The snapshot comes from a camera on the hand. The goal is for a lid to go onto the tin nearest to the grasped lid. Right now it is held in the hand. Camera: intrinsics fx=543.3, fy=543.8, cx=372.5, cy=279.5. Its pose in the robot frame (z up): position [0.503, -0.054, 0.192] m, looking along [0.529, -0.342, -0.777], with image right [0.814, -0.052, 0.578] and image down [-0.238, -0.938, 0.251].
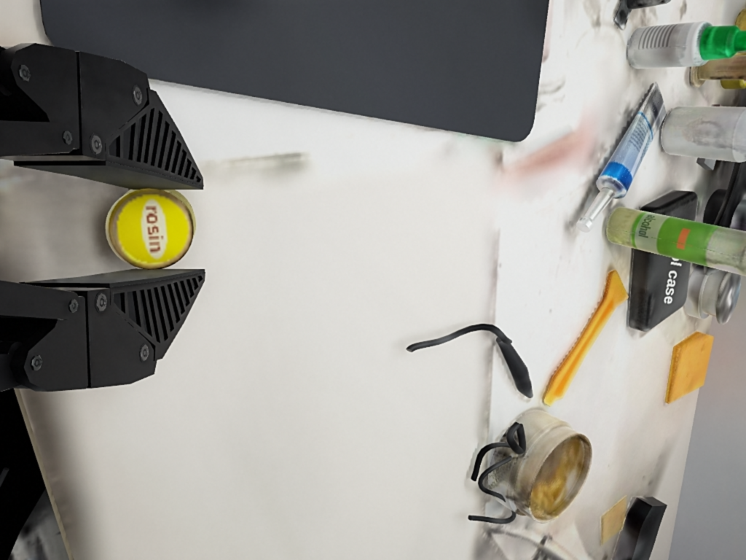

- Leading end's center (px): (148, 229)
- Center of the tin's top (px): (162, 225)
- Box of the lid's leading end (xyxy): [105, 189, 188, 268]
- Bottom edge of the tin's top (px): (166, 258)
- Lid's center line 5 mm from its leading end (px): (151, 229)
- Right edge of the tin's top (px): (196, 221)
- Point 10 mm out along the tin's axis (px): (169, 230)
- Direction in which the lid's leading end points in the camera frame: [-0.57, -0.06, 0.82]
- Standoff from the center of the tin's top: 4.7 mm
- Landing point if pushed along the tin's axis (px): (145, 227)
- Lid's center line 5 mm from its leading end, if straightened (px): (152, 231)

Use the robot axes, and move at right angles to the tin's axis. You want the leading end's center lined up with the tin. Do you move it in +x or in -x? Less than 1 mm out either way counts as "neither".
+x

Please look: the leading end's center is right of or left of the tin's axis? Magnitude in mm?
Left, 6.2 mm

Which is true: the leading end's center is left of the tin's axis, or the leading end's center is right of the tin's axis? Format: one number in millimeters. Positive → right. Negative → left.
-6.2

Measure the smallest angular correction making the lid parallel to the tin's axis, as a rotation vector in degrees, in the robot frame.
[11, -1, 0]

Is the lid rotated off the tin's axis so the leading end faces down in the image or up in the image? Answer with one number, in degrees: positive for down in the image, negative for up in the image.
11

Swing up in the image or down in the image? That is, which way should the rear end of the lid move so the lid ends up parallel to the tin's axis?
Down

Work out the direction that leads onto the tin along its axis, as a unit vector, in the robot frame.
[0.00, 0.00, -1.00]

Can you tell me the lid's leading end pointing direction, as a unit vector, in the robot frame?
[-0.01, -0.19, -0.98]
